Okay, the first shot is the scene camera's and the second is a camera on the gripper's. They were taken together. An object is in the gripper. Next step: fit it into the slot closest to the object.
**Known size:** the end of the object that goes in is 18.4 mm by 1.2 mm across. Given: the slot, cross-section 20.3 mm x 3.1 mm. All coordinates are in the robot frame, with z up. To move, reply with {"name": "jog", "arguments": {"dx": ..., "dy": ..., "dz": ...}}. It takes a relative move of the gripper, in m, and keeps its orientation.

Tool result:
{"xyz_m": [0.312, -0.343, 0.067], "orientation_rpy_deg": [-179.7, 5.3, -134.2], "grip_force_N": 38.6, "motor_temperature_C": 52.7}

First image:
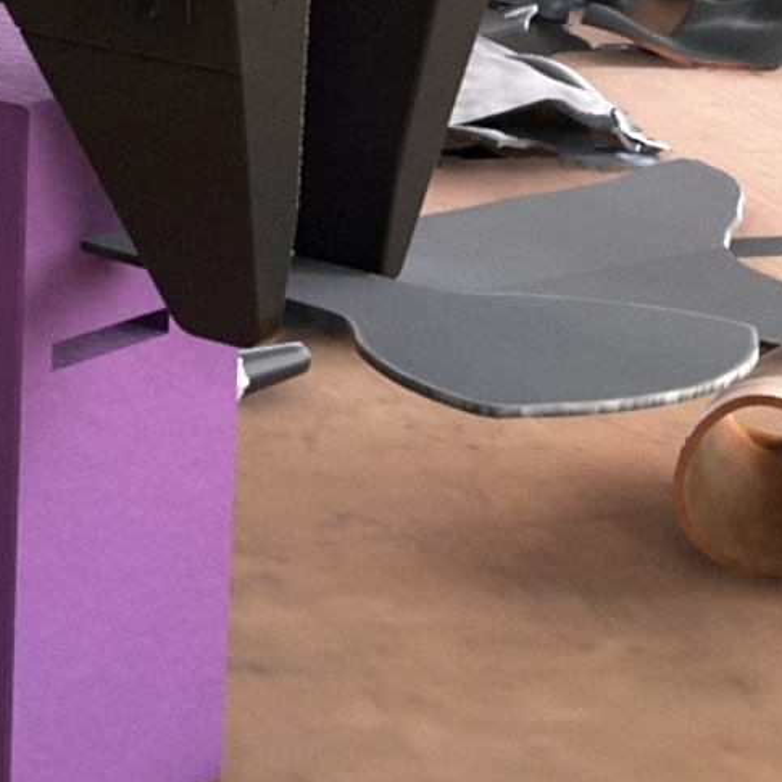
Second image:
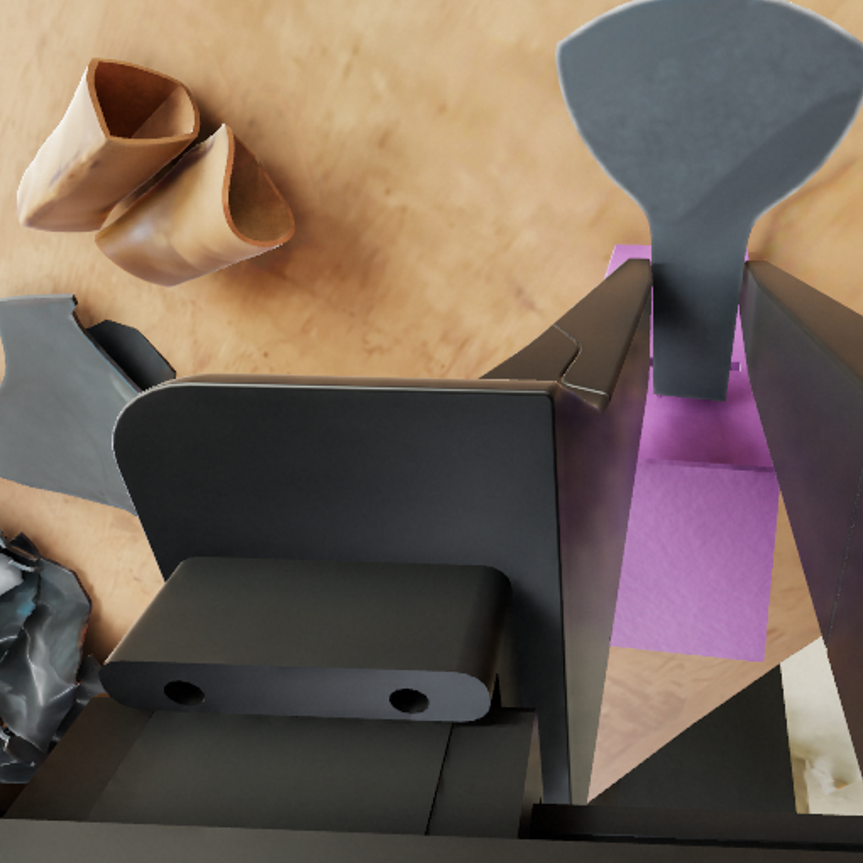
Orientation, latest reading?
[-179.7, 5.3, -134.2]
